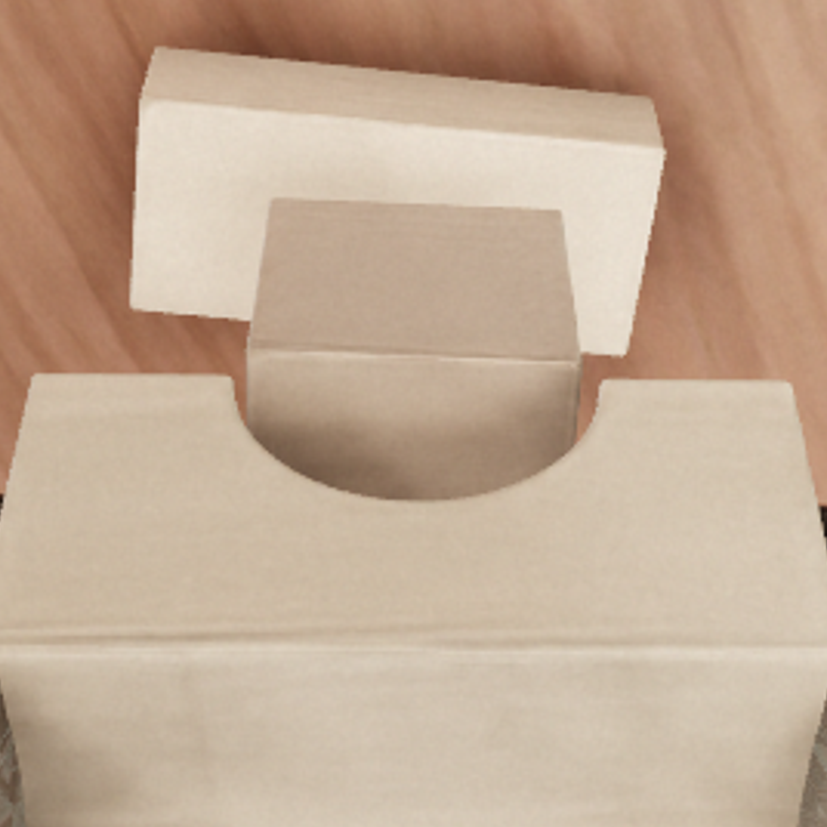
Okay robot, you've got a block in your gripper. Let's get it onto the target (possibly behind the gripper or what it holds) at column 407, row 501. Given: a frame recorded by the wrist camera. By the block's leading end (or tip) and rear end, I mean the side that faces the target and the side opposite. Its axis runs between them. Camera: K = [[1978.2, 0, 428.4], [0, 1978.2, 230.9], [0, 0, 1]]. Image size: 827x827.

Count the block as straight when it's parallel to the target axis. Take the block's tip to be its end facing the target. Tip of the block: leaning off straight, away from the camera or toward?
Toward
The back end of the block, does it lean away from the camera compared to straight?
Yes
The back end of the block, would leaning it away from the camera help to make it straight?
No
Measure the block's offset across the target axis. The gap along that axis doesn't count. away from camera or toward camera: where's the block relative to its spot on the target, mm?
toward camera, 4.8 mm
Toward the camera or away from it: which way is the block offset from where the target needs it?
Toward
